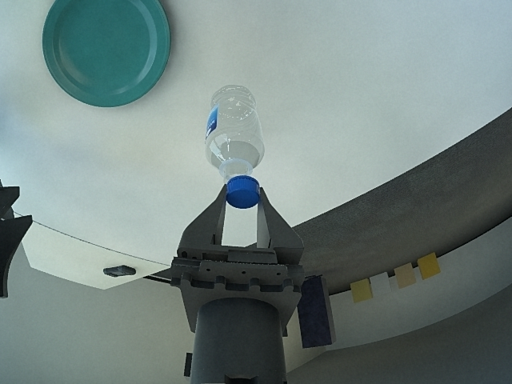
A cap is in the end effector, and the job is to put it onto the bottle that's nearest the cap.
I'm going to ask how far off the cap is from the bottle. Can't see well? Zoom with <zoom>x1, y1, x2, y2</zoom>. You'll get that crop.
<zoom>200, 120, 300, 220</zoom>
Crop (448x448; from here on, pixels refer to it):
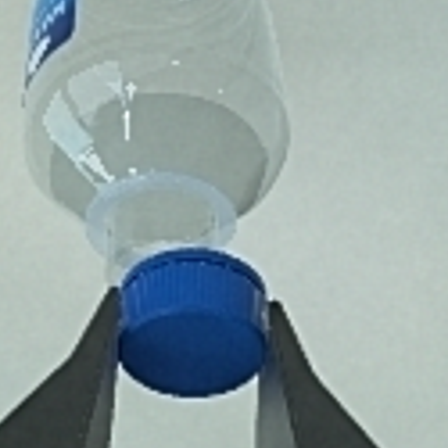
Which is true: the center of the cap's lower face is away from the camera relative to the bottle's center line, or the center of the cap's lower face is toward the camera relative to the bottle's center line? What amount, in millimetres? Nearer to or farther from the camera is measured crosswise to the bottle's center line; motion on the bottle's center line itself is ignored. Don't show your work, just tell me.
away, 3.1 mm
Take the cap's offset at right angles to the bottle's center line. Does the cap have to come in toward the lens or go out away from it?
in
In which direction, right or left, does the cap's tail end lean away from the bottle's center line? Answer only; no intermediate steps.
left
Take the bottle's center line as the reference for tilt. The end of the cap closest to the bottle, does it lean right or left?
It leans right.
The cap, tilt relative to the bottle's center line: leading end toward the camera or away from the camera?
away
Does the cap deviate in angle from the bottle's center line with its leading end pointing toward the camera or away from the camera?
away
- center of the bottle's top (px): x=163, y=273
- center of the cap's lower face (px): x=193, y=297
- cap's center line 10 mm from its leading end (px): x=192, y=336
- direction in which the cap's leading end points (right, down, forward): [-0.03, -0.78, 0.63]
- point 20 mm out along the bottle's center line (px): x=167, y=357
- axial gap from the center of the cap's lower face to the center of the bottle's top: 4.3 mm
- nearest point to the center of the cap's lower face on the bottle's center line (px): x=164, y=290
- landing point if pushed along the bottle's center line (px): x=191, y=280
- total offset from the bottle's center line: 6.5 mm
